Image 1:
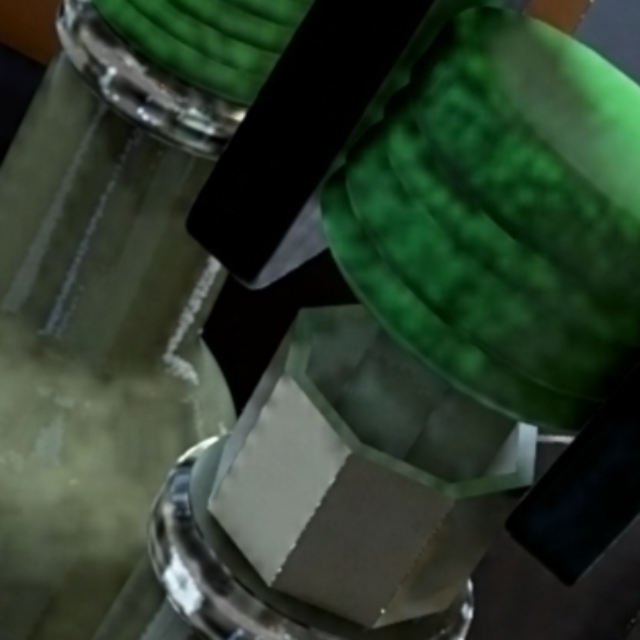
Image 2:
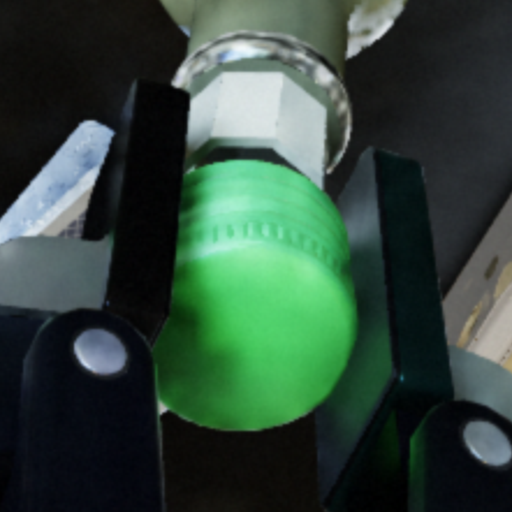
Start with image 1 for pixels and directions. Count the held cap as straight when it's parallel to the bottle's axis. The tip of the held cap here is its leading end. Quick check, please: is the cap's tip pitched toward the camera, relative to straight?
Yes
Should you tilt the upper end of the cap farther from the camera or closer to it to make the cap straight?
closer
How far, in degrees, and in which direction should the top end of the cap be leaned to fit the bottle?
7° to the left
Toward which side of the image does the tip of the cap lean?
Left
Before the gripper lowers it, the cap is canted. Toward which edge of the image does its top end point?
Right
